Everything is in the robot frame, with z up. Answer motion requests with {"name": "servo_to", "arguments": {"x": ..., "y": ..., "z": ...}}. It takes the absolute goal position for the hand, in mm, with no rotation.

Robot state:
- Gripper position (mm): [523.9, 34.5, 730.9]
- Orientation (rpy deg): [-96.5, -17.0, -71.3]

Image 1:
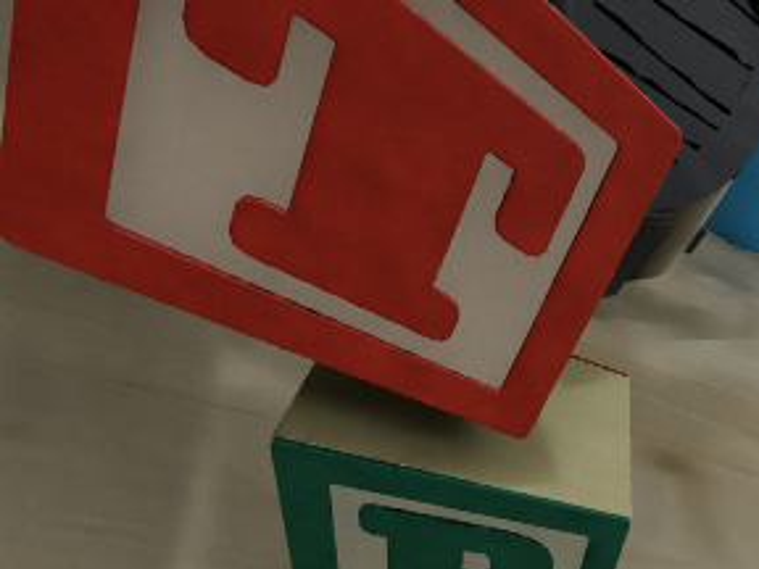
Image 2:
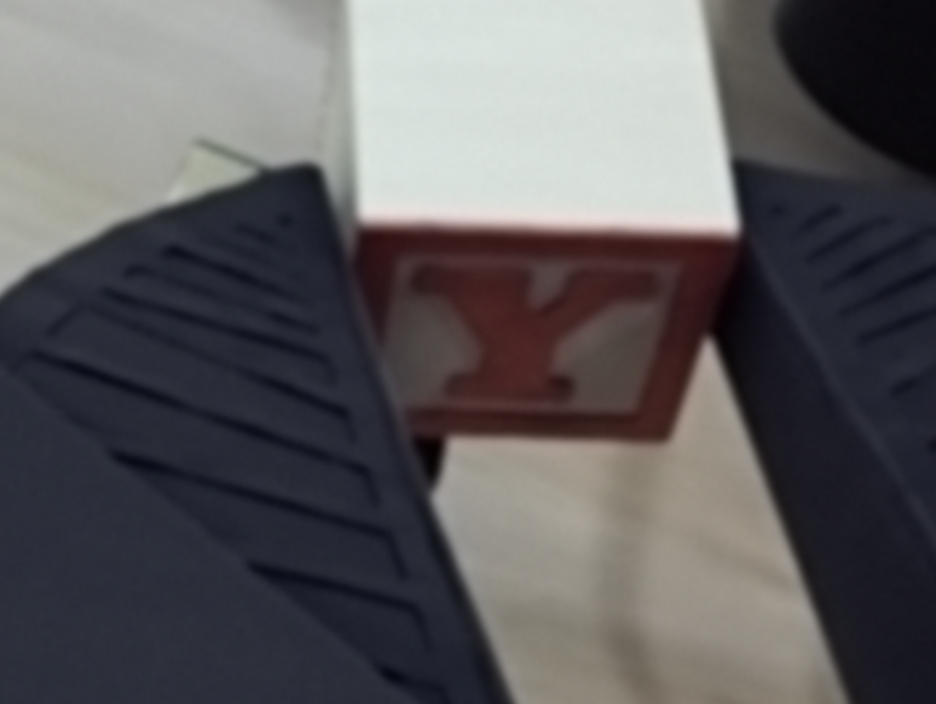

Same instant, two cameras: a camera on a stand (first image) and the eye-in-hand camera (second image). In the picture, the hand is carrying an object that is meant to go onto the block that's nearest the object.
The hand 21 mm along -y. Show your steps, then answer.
Now at [523.9, 34.5, 730.9]
Move by [0.0, -21.0, 0.0]
x: 523.9 + 0.0 = 523.9
y: 34.5 - 21.0 = 13.5
z: 730.9 + 0.0 = 730.9
Final answer: {"name": "servo_to", "arguments": {"x": 523.9, "y": 13.5, "z": 730.9}}

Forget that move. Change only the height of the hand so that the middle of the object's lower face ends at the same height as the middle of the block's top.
{"name": "servo_to", "arguments": {"x": 523.9, "y": 34.5, "z": 723.8}}
